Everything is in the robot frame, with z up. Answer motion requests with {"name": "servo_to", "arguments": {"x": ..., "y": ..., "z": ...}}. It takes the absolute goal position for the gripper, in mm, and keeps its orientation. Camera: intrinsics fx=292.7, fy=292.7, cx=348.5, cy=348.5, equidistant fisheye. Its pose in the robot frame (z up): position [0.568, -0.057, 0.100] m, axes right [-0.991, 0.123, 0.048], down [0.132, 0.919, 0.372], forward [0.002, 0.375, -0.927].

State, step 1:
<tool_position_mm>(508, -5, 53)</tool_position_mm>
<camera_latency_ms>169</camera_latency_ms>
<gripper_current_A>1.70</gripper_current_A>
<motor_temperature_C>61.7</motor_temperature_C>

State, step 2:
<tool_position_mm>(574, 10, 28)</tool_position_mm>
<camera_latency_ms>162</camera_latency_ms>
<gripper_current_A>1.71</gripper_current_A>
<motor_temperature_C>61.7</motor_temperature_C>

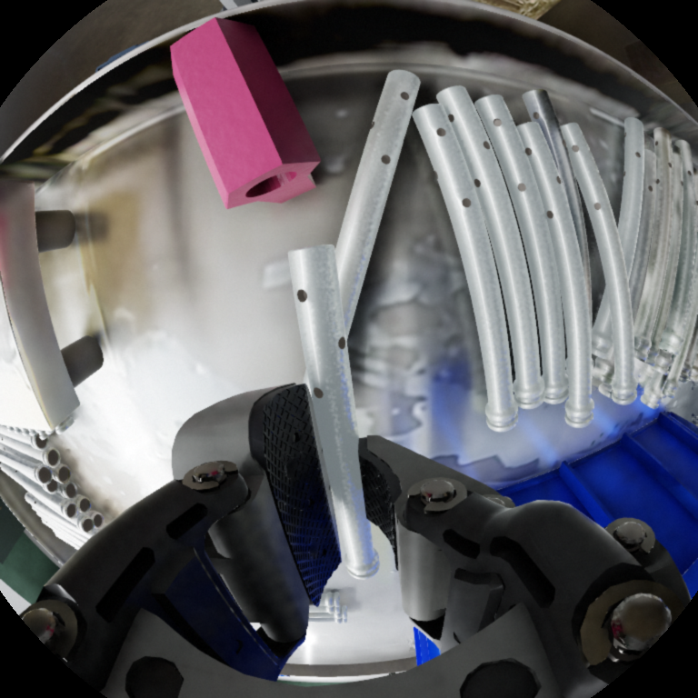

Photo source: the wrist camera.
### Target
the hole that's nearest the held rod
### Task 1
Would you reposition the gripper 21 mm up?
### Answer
{"name": "servo_to", "arguments": {"x": 574, "y": 10, "z": 49}}
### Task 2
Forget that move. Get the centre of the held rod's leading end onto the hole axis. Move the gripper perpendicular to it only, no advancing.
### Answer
{"name": "servo_to", "arguments": {"x": 576, "y": 11, "z": 29}}
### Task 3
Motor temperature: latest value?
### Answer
61.7 C
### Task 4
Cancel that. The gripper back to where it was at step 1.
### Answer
{"name": "servo_to", "arguments": {"x": 508, "y": -5, "z": 53}}
